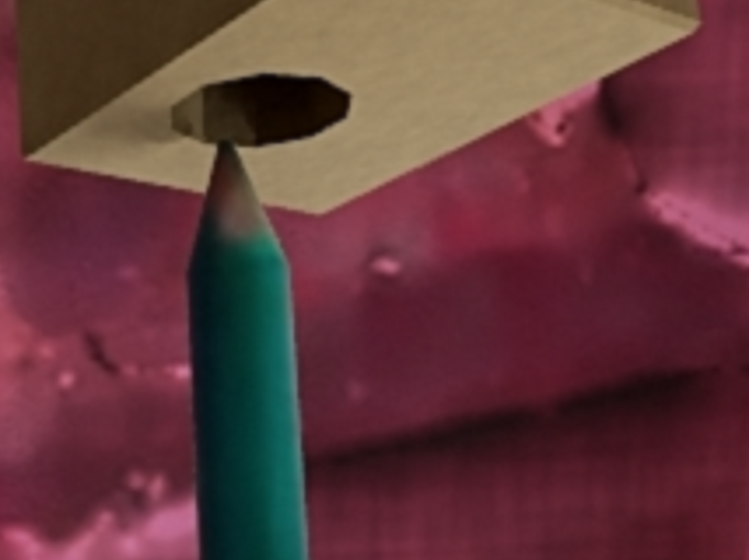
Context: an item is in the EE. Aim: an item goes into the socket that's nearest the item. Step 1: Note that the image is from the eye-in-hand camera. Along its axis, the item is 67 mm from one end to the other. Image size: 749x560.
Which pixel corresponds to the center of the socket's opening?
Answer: (260, 112)

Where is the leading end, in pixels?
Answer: (226, 142)

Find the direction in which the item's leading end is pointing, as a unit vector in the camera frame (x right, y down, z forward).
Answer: [-0.06, -0.95, 0.31]

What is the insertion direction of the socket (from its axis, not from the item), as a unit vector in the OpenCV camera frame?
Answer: [-0.08, -0.95, 0.30]

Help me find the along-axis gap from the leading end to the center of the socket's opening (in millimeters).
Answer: 1 mm

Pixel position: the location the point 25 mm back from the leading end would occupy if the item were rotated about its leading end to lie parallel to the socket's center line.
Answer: (253, 510)

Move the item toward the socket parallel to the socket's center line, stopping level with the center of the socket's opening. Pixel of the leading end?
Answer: (225, 131)

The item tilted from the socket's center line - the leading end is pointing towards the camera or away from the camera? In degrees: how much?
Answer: 0°

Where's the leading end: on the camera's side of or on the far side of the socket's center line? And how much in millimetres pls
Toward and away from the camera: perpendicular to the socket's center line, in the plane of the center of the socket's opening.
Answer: far side, 3 mm

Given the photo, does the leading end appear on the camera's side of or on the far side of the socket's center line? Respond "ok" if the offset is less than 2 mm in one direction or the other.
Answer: far side

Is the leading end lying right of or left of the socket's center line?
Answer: left

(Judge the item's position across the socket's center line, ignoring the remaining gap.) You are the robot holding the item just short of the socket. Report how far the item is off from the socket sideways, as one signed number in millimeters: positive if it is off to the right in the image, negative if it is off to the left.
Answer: -2 mm
